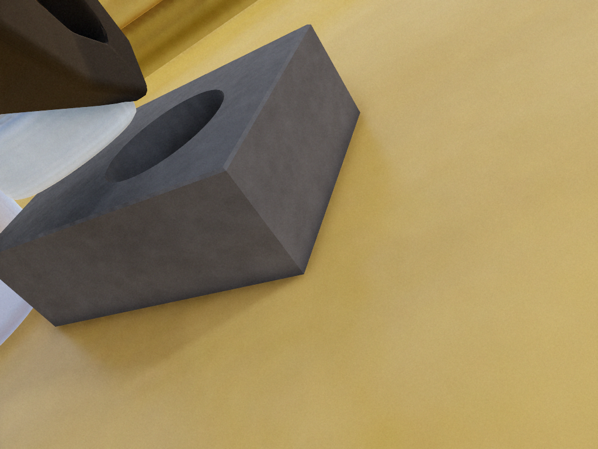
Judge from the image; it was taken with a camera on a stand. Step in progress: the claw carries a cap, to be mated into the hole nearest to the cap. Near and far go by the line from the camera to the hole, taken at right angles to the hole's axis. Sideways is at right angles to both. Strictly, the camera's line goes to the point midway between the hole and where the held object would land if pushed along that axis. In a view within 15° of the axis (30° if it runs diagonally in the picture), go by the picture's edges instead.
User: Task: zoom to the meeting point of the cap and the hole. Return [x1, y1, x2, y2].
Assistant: [0, 10, 350, 360]
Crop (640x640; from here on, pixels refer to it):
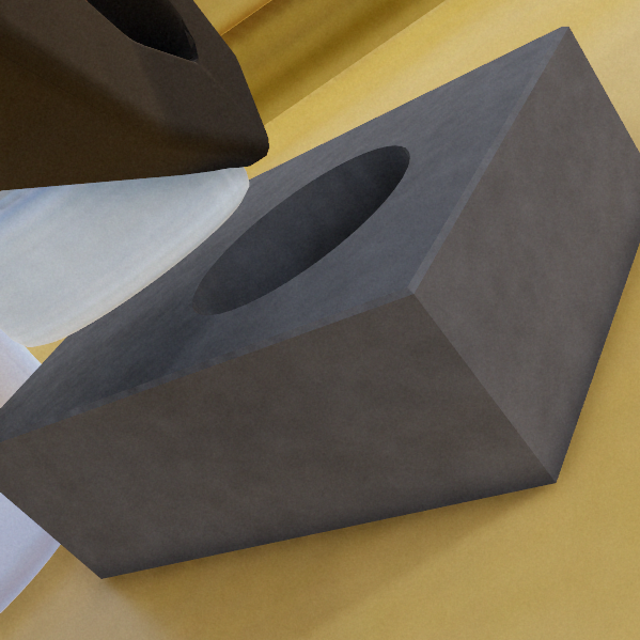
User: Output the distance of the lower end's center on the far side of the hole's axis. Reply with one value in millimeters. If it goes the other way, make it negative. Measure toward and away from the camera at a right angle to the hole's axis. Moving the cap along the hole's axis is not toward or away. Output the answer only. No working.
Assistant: -4
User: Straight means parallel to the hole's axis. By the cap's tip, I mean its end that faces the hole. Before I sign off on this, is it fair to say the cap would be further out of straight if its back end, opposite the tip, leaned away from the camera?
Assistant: Yes
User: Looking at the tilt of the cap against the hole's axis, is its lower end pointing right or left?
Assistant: Left
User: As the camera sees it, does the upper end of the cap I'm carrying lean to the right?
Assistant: Yes
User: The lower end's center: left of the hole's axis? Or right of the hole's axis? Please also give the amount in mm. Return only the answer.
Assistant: 18 mm left
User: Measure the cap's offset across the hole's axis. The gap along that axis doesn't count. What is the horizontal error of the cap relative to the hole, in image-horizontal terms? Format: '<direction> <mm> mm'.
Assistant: left 18 mm
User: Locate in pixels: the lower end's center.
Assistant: [143, 265]
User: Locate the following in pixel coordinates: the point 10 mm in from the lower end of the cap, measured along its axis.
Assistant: [84, 195]
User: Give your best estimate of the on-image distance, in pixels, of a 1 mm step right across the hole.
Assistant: 7.7
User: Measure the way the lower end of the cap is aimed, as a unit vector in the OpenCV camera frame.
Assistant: [0.51, 0.74, 0.44]
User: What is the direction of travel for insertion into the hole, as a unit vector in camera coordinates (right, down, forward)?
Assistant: [0.50, 0.71, 0.49]
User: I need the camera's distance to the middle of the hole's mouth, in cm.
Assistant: 13.9 cm
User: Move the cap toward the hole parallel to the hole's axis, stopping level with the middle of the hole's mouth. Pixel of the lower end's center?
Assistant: [193, 320]
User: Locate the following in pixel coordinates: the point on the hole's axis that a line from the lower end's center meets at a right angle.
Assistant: [255, 170]
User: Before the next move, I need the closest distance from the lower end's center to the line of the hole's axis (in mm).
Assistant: 18
